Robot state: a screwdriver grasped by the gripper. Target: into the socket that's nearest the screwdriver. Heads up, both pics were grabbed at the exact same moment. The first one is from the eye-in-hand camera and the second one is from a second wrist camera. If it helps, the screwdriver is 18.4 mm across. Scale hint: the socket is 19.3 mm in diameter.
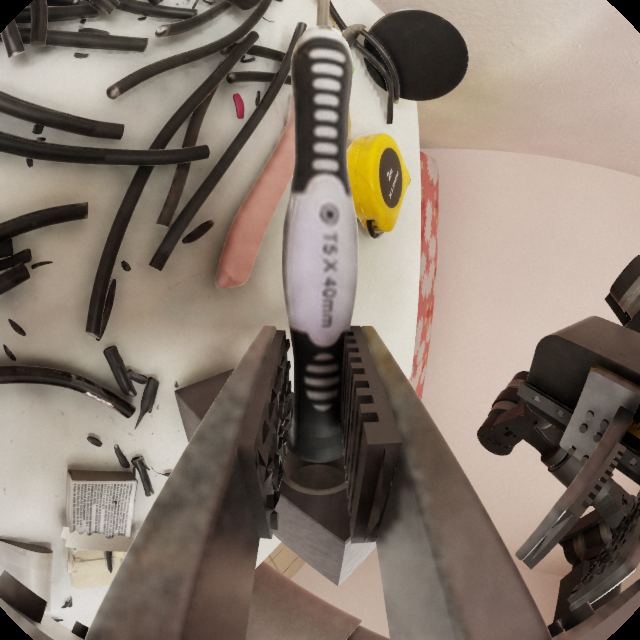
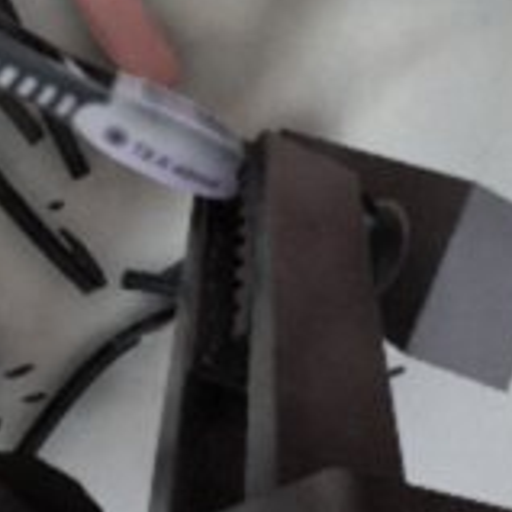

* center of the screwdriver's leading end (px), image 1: (318, 443)
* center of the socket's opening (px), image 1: (318, 462)
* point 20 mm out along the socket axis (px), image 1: (319, 405)
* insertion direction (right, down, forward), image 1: [-0.01, 0.95, 0.32]
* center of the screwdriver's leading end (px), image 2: (352, 230)
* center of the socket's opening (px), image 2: (371, 248)
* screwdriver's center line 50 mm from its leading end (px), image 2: (152, 131)
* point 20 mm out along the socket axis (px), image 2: (300, 215)
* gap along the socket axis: 5 mm
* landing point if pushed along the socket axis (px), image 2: (370, 238)
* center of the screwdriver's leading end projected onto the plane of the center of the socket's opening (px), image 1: (318, 456)
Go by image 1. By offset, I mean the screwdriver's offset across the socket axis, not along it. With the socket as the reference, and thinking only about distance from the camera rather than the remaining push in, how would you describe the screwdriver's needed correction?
Closer to the camera
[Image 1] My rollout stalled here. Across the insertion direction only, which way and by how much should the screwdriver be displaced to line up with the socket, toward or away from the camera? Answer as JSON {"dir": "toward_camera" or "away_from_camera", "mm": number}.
{"dir": "toward_camera", "mm": 2}
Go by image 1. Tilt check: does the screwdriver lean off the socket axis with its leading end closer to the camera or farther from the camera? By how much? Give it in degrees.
closer, 1°
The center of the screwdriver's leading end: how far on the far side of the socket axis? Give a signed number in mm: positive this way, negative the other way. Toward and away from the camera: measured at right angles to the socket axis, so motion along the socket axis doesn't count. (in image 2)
2
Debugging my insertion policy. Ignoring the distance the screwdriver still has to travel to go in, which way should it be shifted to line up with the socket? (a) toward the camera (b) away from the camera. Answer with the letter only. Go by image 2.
a
